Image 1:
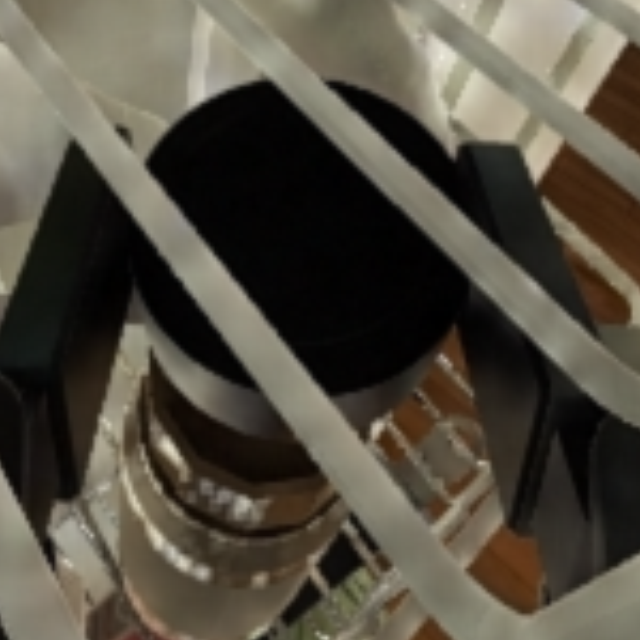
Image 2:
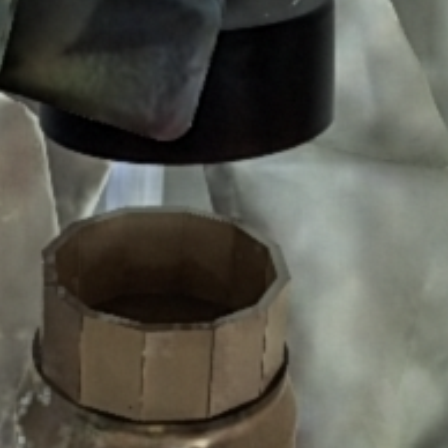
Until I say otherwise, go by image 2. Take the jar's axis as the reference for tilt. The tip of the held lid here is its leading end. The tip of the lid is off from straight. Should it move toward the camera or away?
away
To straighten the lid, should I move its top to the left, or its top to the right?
Top to the right
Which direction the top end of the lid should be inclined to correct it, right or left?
It should be inclined to the right.
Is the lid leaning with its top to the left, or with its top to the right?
Top to the left
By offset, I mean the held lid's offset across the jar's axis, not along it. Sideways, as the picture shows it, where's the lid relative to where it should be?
Too far right
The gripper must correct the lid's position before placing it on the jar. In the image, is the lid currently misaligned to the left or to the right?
To the right
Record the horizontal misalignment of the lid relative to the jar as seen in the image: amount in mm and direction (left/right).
1.8 mm right
